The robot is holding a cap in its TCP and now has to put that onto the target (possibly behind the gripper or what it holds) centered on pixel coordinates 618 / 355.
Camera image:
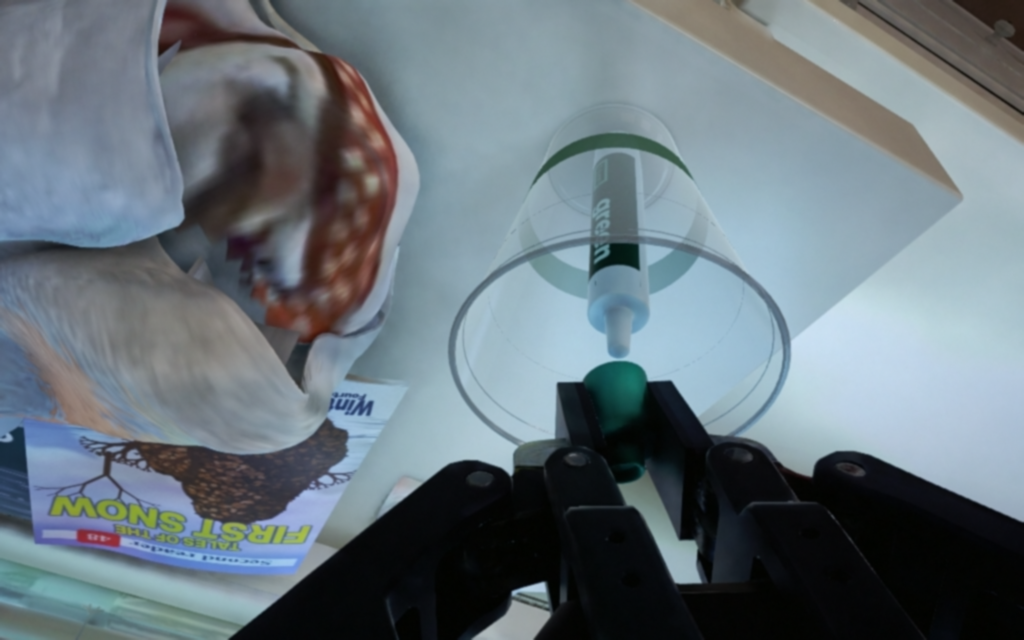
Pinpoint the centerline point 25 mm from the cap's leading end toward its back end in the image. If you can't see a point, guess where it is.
(622, 464)
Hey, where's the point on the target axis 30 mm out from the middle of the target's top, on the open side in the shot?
(620, 446)
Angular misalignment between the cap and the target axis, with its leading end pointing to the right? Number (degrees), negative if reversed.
-5
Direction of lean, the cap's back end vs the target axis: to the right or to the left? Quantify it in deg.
right, 5°
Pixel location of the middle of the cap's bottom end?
(613, 380)
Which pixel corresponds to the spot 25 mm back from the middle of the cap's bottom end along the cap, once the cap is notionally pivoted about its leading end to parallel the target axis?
(614, 460)
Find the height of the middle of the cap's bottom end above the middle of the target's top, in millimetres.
8.3 mm
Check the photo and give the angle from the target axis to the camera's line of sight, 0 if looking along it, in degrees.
46°
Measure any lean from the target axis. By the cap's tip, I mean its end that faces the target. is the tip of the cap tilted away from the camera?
no
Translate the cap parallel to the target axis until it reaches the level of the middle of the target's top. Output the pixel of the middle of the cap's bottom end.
(612, 357)
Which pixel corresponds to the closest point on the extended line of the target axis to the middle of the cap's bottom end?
(619, 378)
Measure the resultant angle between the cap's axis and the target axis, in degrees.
6°
